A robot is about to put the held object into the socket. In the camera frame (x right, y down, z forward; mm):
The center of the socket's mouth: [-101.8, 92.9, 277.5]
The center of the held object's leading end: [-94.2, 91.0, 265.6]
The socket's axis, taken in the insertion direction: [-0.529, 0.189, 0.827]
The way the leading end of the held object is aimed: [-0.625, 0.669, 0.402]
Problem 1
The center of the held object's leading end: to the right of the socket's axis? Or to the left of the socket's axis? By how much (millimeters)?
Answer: 0 mm
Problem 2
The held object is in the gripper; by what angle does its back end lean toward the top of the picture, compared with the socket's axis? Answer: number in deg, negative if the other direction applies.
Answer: 34.2
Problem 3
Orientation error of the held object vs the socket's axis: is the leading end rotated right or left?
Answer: Left
